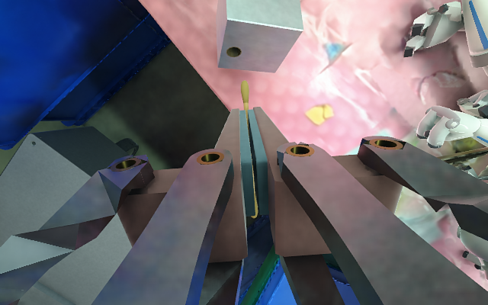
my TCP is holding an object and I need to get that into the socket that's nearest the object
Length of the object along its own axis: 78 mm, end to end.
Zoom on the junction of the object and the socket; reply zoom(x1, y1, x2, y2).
zoom(180, 10, 320, 150)
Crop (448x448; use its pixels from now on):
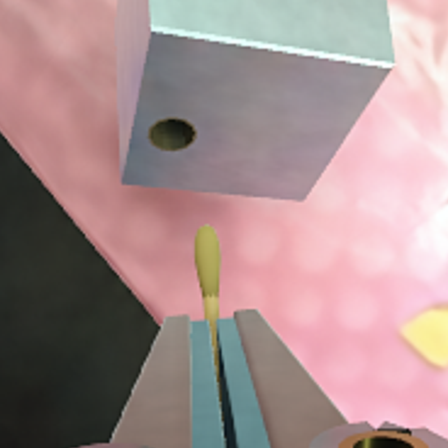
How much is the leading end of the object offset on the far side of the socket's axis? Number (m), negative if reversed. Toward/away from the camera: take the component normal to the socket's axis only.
-0.003
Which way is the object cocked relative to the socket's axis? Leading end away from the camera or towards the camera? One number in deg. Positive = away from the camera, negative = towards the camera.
-7
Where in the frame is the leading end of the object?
(205, 226)
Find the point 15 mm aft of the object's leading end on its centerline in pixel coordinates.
(211, 307)
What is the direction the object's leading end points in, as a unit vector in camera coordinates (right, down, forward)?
[-0.07, -0.99, 0.07]
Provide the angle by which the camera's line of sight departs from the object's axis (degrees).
66
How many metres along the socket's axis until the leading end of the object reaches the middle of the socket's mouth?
0.021 m
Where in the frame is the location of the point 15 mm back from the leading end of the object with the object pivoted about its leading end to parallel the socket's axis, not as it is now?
(210, 303)
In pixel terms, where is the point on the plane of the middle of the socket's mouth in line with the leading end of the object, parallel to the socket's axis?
(198, 122)
